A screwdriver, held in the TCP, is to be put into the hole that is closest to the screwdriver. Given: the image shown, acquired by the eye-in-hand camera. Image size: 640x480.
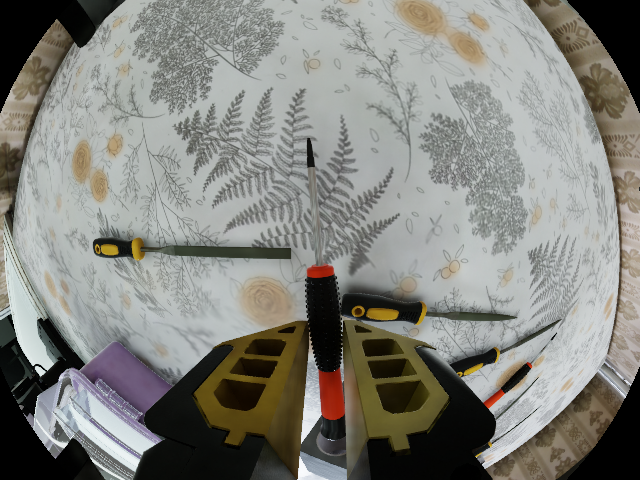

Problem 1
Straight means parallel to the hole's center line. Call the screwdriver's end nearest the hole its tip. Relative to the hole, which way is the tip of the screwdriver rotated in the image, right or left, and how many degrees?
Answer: Left, 2 degrees
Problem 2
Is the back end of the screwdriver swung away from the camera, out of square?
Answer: Yes
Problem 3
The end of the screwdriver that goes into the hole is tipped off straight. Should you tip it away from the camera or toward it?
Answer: away
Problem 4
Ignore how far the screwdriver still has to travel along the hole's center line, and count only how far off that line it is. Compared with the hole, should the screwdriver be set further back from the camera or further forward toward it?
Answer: Further back
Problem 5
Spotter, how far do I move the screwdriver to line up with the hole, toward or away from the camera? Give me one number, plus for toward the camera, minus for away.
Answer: -1.9 mm
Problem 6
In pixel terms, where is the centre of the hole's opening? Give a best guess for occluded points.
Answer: (336, 439)
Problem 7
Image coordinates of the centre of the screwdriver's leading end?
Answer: (335, 430)
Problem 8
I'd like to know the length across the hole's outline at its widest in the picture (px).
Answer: 36 px
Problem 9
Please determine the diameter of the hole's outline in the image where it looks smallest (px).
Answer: 29 px
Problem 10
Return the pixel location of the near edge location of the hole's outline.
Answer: (338, 454)
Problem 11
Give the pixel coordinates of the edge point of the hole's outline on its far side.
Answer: (334, 425)
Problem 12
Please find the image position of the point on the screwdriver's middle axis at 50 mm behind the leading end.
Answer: (328, 362)
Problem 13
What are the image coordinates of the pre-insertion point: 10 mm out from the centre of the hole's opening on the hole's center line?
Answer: (335, 432)
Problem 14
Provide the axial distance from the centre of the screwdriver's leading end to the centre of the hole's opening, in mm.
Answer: 15.5 mm
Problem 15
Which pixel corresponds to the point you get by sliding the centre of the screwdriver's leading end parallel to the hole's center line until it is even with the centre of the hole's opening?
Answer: (336, 442)
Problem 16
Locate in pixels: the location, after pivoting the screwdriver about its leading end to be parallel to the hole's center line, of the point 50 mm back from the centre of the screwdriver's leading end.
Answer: (325, 374)
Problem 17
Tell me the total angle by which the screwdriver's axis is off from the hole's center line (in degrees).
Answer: 9 degrees
